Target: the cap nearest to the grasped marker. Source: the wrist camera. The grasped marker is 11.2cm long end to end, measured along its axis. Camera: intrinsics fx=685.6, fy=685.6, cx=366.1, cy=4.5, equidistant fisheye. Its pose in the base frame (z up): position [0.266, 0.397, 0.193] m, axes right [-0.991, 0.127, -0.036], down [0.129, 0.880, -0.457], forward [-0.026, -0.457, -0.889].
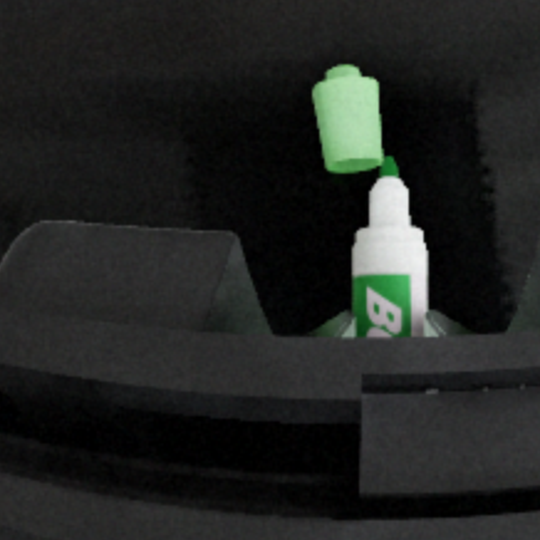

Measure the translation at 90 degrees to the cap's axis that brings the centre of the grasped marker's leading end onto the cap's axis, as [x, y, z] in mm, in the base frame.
[9.1, 0.1, -17.1]
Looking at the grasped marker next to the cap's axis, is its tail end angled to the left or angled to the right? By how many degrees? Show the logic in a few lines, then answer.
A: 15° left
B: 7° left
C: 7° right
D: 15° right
Leading end at (388, 156)
30 mm back along its center line: (389, 276)
If it were straight, that would be at (406, 275)
The difference has a component of 16.6 px to the left
At about 4.25 px/mm, that's 16.6 / 4.25 = 3.9 mm
Its tail end leans asin(3.9 / 30) = 7° that way, so its leading end points to the right
Final answer: B
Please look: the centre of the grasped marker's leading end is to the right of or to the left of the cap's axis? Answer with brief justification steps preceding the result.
Leading end at (388, 156), cap at (354, 165)
Gap along the axis ≈ 3.2 mm
Pushed straight in, it lands at (387, 144)
Its miss has a component of 35.0 px to the right
Scale that way ≈ 3.83 px/mm
Offset = 35.0 / 3.83 = 9.1 mm
Final answer: Right
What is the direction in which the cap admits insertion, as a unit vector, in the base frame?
[0.00, -1.00, 0.00]
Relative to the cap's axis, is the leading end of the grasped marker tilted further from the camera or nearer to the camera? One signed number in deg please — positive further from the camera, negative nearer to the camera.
2
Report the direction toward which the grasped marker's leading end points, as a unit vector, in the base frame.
[-0.13, -0.99, -0.03]
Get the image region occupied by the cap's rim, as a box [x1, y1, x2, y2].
[328, 158, 380, 172]
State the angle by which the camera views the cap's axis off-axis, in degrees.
76°
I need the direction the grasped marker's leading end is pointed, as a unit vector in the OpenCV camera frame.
[0.00, -0.87, 0.49]
